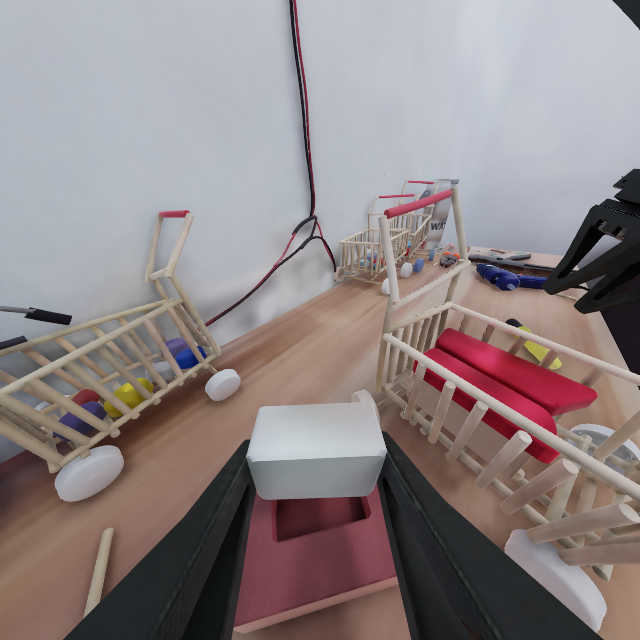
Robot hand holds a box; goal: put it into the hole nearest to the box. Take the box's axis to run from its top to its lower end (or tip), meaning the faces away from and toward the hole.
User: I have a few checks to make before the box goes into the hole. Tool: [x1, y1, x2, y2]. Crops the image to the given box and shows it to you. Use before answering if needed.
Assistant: [190, 410, 370, 590]
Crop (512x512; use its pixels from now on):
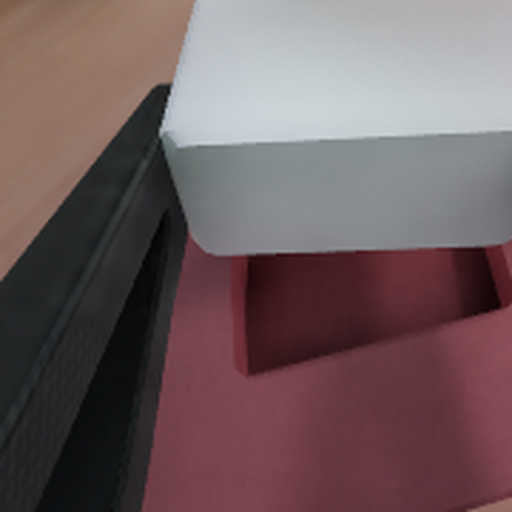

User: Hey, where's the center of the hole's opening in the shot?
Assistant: [367, 259]

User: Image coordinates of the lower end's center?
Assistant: [361, 172]

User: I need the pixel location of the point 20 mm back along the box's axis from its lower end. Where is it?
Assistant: [356, 99]

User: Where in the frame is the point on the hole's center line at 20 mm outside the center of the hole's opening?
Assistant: [363, 214]

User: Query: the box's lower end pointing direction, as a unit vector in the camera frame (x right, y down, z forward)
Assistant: [0.03, 0.88, 0.47]

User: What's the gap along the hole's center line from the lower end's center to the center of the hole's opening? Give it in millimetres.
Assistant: 36 mm

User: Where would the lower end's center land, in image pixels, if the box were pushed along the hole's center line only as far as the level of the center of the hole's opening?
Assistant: [369, 260]

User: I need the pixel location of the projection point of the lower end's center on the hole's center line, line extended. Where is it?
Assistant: [359, 172]

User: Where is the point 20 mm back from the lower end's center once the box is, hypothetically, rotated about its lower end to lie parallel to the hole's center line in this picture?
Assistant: [355, 107]

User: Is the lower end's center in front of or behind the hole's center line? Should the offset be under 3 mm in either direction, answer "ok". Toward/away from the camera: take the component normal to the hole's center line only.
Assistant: ok

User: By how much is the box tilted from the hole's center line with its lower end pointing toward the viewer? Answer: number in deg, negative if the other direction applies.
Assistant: +3.5

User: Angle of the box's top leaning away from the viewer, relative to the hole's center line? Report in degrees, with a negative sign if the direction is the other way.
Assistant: +3.5

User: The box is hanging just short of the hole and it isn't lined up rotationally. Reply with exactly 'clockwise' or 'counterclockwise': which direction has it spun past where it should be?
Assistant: clockwise

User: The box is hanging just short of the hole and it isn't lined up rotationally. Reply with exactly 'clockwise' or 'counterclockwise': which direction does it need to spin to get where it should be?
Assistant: counterclockwise
